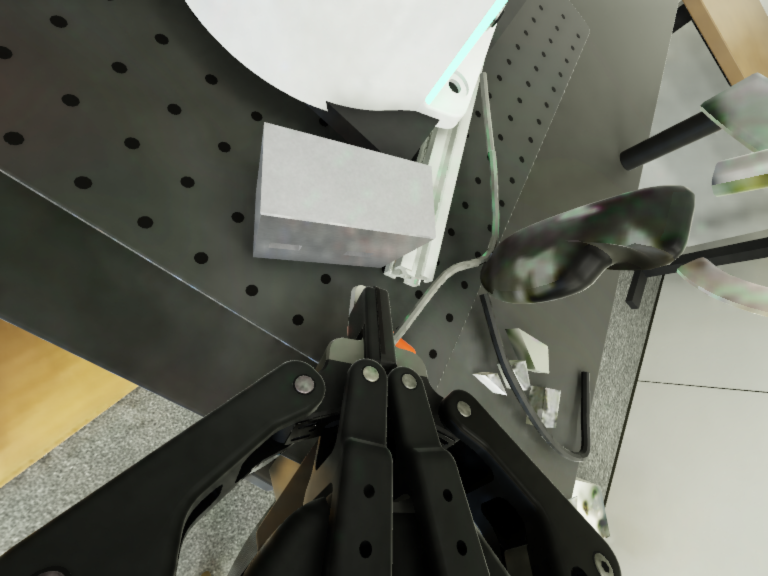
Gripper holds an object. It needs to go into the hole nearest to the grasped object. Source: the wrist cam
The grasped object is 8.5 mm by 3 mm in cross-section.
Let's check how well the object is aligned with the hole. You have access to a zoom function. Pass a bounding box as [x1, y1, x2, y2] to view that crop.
[280, 230, 380, 330]
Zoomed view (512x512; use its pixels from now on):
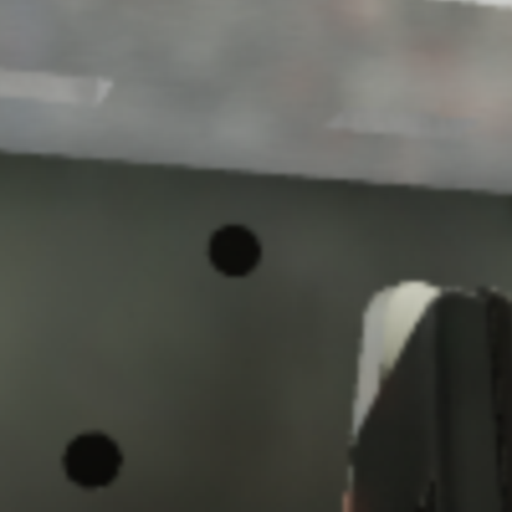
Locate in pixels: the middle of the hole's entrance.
[402, 123]
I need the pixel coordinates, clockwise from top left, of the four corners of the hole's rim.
[323, 127], [348, 105], [482, 119], [451, 140]
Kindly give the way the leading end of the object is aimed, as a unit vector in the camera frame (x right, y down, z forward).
[0.07, -0.94, 0.33]
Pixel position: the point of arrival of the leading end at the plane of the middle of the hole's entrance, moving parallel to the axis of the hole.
[413, 121]
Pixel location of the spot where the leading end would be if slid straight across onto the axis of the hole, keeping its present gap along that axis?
[404, 289]
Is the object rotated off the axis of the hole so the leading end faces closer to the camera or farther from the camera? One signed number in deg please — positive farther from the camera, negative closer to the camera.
9
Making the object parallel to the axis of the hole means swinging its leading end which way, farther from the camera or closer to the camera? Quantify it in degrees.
Closer, 9°
